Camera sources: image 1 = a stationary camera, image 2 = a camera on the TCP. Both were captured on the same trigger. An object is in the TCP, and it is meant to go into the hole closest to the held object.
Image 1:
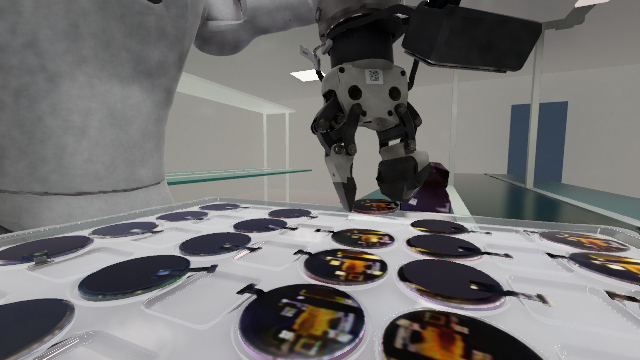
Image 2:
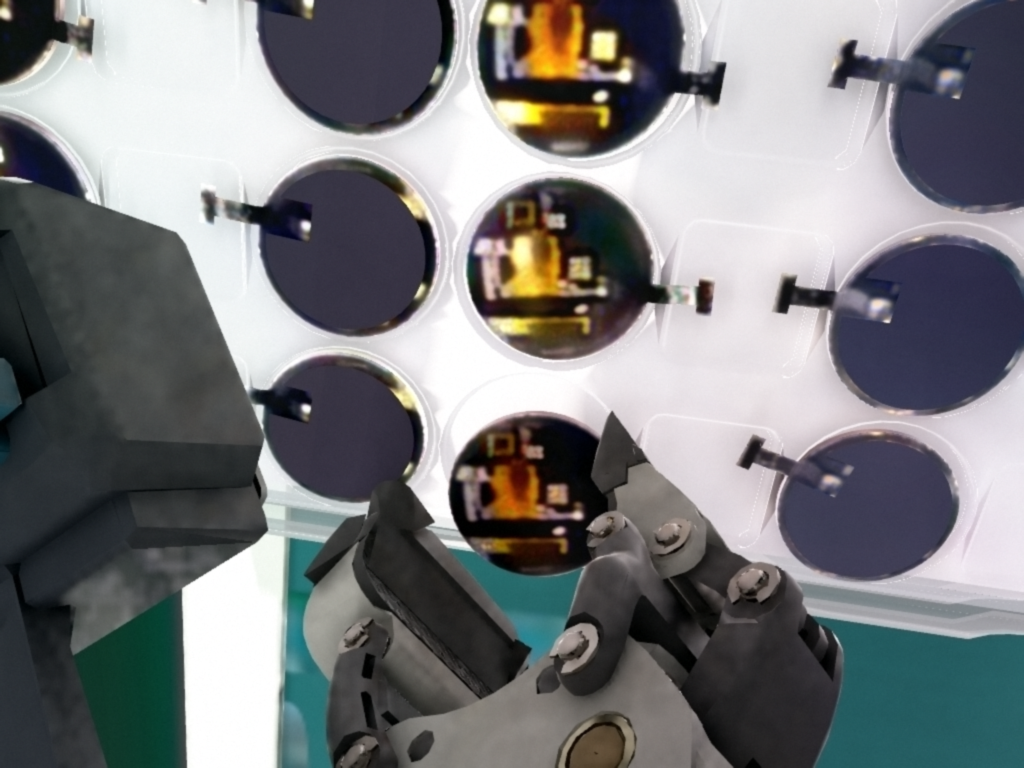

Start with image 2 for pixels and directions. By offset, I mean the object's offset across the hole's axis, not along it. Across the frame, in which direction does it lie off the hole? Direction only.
right
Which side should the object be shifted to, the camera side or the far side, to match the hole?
The camera side, 3.3 mm.
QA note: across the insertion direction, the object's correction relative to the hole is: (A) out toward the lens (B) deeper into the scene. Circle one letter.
A
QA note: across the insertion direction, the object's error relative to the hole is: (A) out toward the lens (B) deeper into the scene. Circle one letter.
B
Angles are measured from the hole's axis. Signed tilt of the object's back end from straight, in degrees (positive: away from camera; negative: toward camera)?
-5°
